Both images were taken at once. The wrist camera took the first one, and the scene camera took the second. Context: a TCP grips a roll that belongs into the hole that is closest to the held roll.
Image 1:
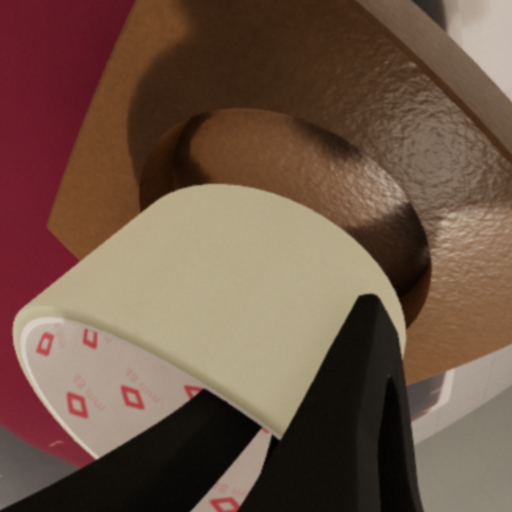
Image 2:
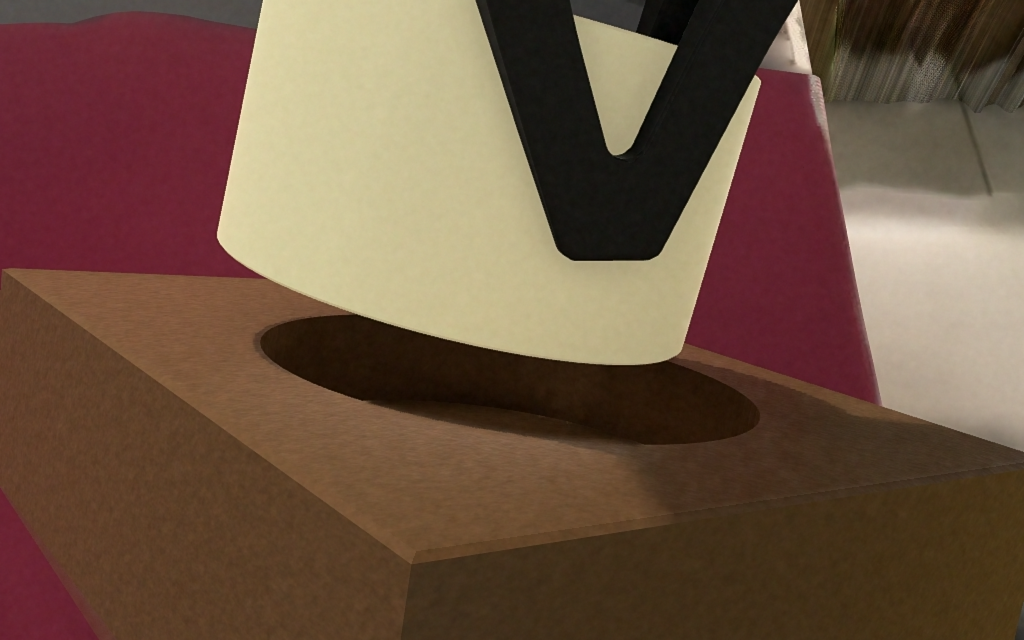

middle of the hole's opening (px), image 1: (269, 257)
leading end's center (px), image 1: (252, 319)
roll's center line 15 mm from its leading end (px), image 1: (228, 356)
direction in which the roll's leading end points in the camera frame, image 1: [0.42, -0.36, 0.83]
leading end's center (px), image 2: (454, 284)
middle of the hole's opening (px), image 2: (511, 367)
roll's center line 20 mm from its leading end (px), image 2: (481, 177)
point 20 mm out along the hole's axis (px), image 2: (528, 259)
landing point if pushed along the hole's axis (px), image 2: (444, 354)
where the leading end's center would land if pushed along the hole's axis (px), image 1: (271, 288)
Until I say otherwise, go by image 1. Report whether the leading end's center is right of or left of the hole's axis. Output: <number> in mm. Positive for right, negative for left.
5
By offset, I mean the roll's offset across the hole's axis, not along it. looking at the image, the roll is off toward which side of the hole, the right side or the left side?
the right side
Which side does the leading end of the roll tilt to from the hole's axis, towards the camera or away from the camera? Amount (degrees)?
6.3° away
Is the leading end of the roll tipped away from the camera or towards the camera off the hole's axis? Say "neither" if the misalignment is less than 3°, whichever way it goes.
away
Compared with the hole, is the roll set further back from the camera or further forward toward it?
Further back
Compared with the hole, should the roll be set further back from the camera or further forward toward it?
Further forward
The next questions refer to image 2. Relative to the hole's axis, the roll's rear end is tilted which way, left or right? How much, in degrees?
5.7° right
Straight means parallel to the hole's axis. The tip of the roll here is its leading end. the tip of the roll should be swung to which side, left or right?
right
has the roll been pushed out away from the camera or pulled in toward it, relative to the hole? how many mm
pushed out away from the camera, 3 mm
